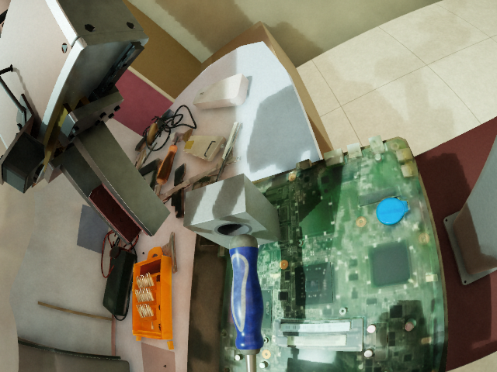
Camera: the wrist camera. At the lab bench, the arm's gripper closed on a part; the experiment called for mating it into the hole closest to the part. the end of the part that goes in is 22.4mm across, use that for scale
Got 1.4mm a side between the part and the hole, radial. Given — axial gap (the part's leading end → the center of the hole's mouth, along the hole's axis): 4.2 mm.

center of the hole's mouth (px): (233, 230)
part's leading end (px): (243, 235)
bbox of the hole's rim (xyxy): [217, 223, 248, 235]
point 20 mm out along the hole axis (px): (233, 253)
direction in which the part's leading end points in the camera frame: [-0.06, -0.88, 0.47]
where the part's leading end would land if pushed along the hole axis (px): (242, 230)
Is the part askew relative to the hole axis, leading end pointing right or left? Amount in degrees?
1° left
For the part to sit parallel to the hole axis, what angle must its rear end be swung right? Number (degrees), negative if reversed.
-1
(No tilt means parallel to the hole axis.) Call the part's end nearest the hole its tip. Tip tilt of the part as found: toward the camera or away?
As found, the tip is tilted 4° toward the camera.
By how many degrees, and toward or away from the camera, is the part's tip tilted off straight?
4 degrees, toward the camera.
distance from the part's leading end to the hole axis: 7.9 mm
